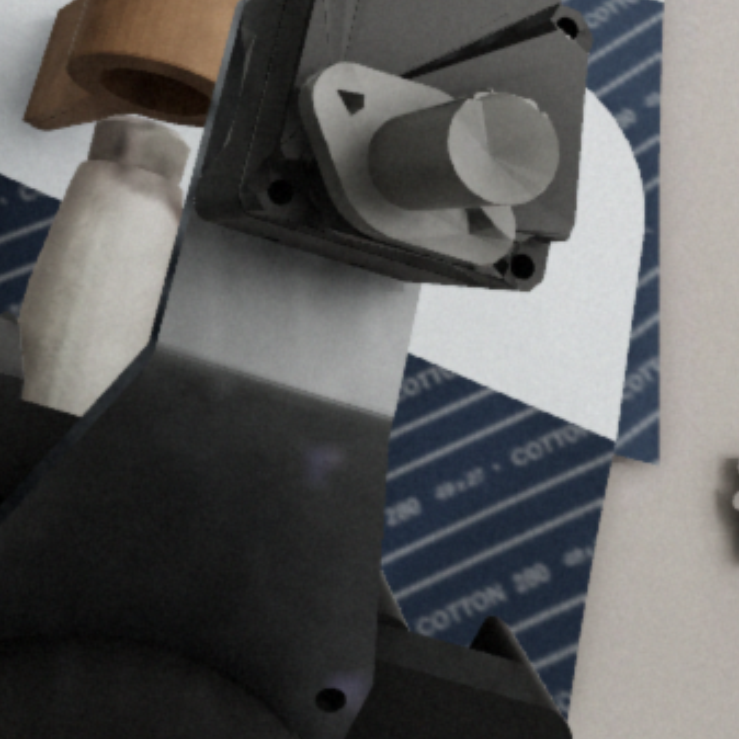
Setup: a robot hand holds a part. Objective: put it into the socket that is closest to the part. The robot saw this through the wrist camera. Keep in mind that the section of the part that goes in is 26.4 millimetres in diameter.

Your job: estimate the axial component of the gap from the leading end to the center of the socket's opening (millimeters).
10.2 mm
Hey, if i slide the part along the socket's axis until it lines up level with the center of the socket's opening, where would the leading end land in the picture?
(155, 90)
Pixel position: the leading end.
(144, 130)
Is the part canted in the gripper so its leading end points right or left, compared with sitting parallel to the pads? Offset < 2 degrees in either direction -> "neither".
neither
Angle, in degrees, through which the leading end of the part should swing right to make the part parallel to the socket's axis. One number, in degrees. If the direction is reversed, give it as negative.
1
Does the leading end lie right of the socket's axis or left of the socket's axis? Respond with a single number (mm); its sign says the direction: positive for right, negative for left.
0.0
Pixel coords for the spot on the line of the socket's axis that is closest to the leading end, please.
(143, 132)
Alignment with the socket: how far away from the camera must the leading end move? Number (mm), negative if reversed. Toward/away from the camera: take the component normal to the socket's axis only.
2.3
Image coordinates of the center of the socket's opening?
(154, 93)
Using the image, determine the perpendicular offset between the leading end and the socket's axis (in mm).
2.3 mm
